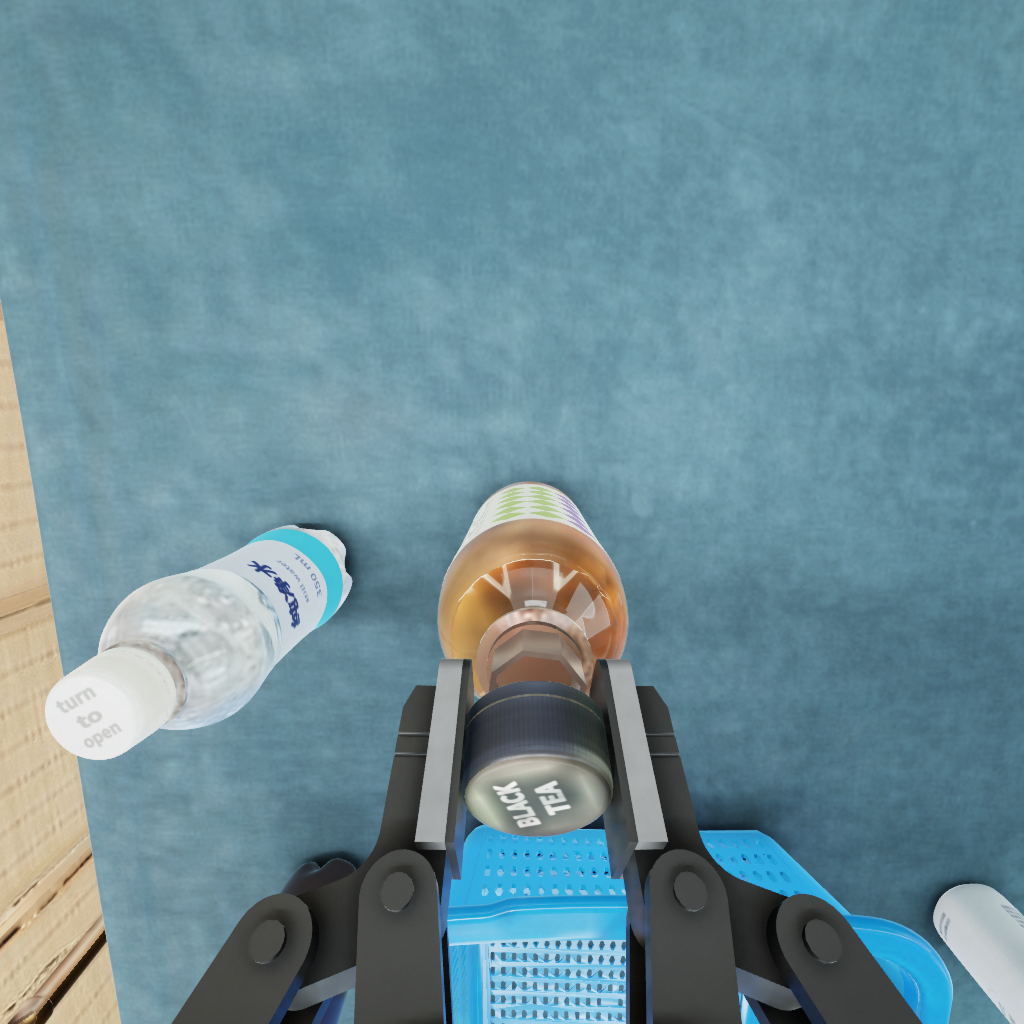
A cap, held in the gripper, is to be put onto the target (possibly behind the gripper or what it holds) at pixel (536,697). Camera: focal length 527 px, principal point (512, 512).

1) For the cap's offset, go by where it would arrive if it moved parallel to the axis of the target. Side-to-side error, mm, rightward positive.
-0.6 mm
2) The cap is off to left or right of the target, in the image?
Left
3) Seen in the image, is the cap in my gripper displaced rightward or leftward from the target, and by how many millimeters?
Leftward, 0.6 mm
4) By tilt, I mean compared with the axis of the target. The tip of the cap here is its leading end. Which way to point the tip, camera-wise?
Away from the camera.
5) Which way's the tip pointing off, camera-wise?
Toward the camera.
